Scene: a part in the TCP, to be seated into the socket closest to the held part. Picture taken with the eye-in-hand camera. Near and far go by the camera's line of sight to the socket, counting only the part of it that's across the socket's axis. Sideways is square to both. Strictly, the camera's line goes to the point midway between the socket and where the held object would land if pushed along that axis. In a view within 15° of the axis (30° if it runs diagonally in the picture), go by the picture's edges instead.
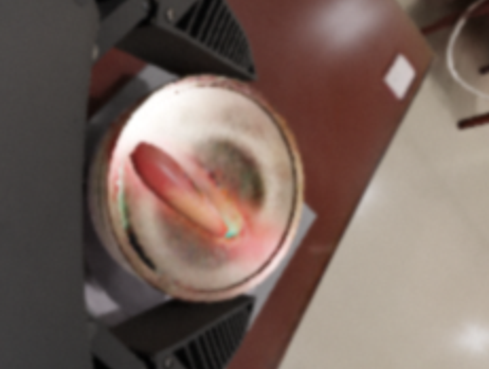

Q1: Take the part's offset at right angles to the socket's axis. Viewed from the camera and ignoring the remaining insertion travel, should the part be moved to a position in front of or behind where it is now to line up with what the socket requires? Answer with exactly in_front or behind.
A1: in_front
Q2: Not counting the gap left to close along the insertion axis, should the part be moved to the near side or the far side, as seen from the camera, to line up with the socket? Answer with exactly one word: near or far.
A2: near
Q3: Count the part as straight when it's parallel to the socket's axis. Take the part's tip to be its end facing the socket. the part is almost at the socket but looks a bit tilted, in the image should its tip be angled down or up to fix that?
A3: its tip should be angled down.
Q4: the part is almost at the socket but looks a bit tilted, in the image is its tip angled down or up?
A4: its tip is angled up.
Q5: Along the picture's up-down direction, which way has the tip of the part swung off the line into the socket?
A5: Upward
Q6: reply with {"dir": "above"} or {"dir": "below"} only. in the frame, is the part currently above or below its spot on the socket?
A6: {"dir": "above"}
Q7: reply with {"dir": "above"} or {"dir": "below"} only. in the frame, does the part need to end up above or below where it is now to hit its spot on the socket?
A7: {"dir": "below"}
